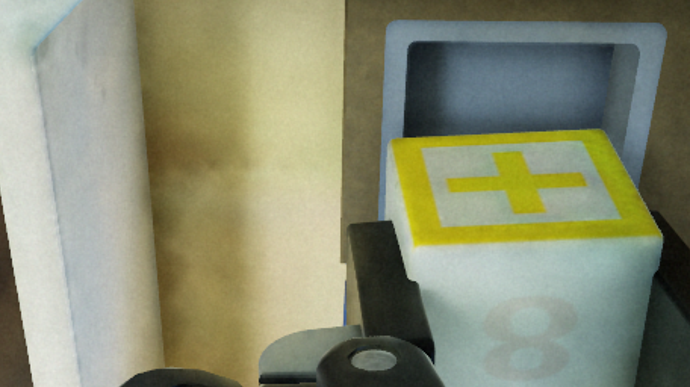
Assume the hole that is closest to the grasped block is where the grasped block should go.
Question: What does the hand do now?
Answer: Tilt the grasped block's rear end 7° to the left and 2° away from the viewer, pivoting on its leading end. Move the grasped block 4 mm to the right and 10 mm toward the viewer. Then slide it straight in.

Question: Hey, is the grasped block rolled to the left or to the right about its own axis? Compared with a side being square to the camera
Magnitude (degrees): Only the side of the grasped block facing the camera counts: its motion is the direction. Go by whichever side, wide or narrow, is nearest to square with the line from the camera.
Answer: 19° right

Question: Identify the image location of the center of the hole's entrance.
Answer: (512, 141)

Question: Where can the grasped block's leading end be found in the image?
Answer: (488, 224)

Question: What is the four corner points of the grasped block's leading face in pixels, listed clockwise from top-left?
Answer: (386, 133), (605, 125), (581, 306), (381, 314)

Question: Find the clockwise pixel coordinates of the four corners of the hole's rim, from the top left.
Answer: (408, 39), (641, 43), (608, 235), (397, 227)

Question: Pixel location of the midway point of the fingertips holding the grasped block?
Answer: (495, 281)

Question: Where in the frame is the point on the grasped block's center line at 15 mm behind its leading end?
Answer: (508, 283)

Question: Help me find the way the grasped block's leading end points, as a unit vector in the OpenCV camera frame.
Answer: [-0.01, -0.54, 0.84]

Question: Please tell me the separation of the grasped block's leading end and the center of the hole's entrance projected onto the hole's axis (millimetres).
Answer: 5

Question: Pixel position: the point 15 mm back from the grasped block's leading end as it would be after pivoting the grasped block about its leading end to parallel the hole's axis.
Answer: (493, 289)

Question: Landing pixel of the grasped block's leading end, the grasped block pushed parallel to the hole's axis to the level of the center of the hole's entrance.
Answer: (486, 203)

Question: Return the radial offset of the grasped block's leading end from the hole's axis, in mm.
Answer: 11
